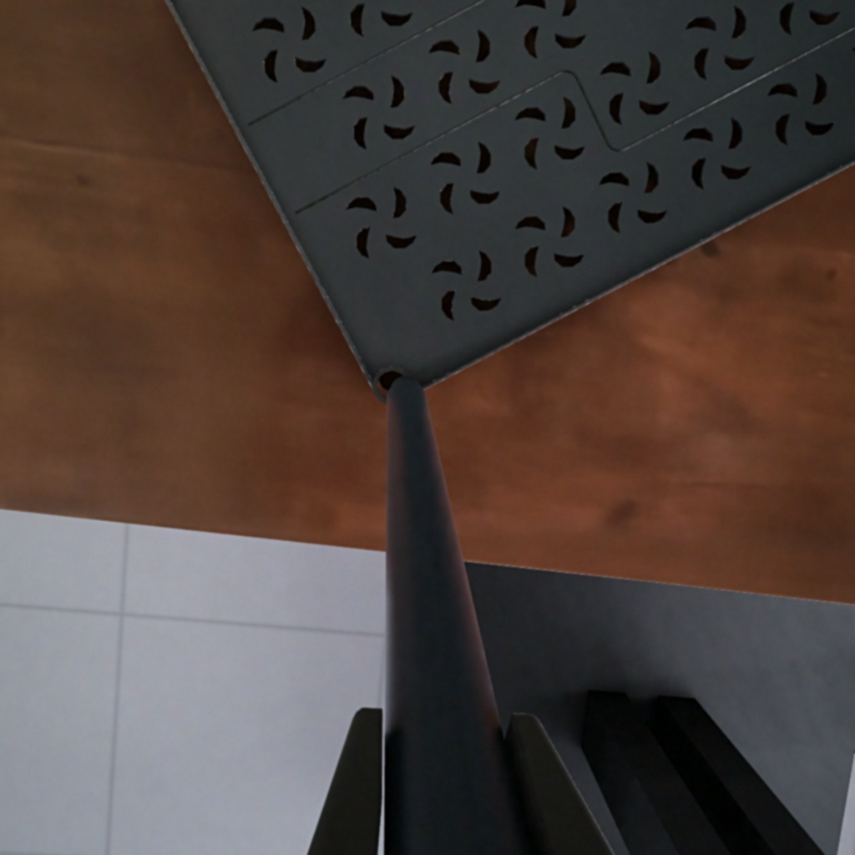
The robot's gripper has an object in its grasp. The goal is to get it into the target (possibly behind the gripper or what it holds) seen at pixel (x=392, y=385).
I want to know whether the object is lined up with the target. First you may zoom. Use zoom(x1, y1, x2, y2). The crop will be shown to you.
zoom(350, 350, 450, 450)
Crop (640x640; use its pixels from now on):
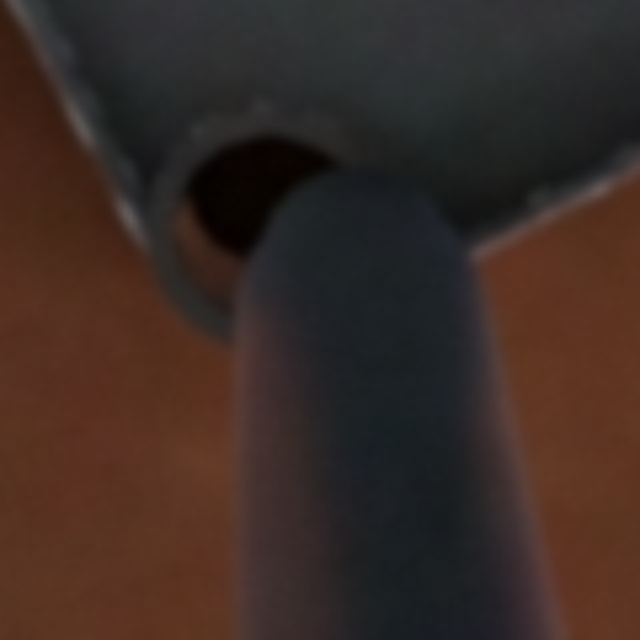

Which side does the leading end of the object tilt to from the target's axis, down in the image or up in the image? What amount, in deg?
7 degrees up

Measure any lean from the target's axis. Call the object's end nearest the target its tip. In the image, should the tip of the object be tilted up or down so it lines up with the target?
down
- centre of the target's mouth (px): [269, 230]
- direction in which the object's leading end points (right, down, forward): [-0.05, -0.24, 0.97]
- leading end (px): [355, 259]
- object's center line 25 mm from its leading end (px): [364, 339]
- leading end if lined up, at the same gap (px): [269, 232]
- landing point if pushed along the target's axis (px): [354, 257]

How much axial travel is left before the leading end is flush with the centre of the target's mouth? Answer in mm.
Unclear when looking along the axis: probably 0 to 8 mm. A look from the side would settle it.

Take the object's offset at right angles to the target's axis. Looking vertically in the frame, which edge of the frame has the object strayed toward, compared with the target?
The bottom edge

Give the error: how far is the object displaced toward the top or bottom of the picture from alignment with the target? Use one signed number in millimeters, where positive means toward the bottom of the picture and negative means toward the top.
+2 mm
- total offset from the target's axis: 6 mm
